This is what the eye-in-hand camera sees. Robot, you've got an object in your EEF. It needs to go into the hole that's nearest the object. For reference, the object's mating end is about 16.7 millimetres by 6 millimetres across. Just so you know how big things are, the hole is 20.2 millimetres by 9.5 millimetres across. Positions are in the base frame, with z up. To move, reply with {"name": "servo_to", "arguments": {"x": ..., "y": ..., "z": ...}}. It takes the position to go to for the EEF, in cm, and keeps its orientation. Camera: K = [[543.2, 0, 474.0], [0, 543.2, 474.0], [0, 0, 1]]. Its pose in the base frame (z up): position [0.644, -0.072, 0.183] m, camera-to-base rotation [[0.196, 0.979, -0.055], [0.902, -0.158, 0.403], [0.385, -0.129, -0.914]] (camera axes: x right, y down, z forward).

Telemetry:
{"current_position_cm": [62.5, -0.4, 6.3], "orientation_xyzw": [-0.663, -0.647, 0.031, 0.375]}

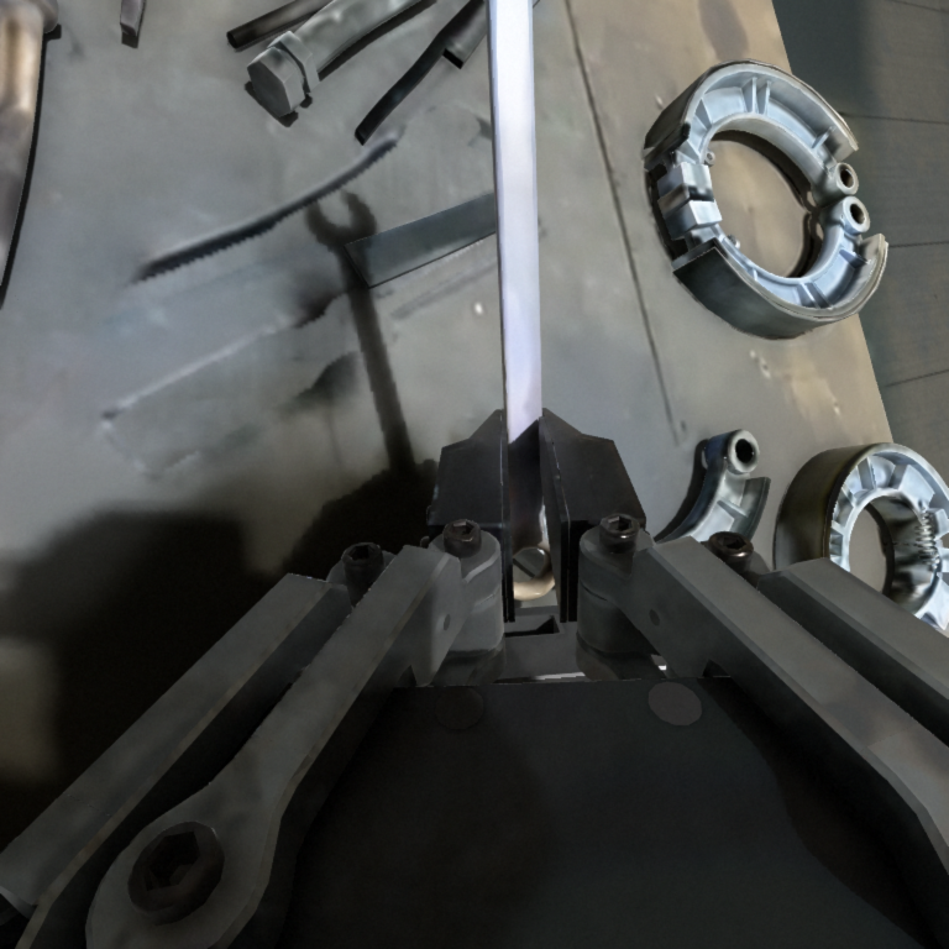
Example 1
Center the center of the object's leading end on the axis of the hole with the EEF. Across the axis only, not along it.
{"name": "servo_to", "arguments": {"x": 62.5, "y": -0.6, "z": 6.2}}
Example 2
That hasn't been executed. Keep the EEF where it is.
{"name": "servo_to", "arguments": {"x": 62.5, "y": -0.4, "z": 6.3}}
